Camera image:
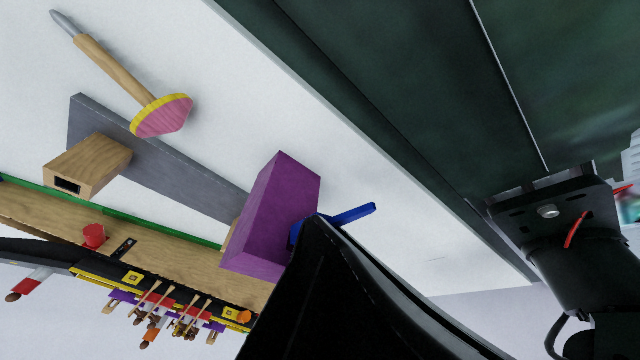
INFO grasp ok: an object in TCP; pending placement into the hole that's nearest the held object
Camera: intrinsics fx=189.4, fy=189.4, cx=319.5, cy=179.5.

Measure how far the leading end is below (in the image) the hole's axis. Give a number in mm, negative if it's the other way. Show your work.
Leading end at (298, 236), hole at (297, 243)
Gap along the axis ≈ 3.9 mm
Pushed straight in, it lands at (295, 238)
Its miss has a component of 5.4 px toward the top of the picture
Scale that way ≈ 1.52 px/mm
Offset = 5.4 / 1.52 = 3.6 mm
So: -3.6
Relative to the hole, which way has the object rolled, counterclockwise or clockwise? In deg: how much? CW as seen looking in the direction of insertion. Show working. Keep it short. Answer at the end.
Across its leading end, its midline runs from (298, 227) to (298, 245)
Matched to the hole, that would run from (300, 228) to (297, 245)
So it's rolled about 12° counterclockwise
So: counterclockwise, 12°
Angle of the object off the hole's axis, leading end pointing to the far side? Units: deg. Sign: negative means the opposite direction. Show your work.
Leading end at (298, 236)
50 mm back along its center line: (356, 209)
If it were straight, that would be at (356, 207)
The difference has a component of 0.4 px to the near side
At about 1.04 px/mm, that's 0.4 / 1.04 = 0.4 mm
Its rear end leans asin(0.4 / 50) = 0° that way
So: 0
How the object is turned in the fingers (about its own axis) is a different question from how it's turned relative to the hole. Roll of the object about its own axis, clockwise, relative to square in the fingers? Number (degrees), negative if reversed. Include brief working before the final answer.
Across its leading end, its midline runs from (298, 227) to (298, 245)
Square in the fingers, that would run from (300, 228) to (297, 245)
So it's rolled about 11° counterclockwise
So: -11
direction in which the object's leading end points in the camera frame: [-0.65, 0.46, 0.61]
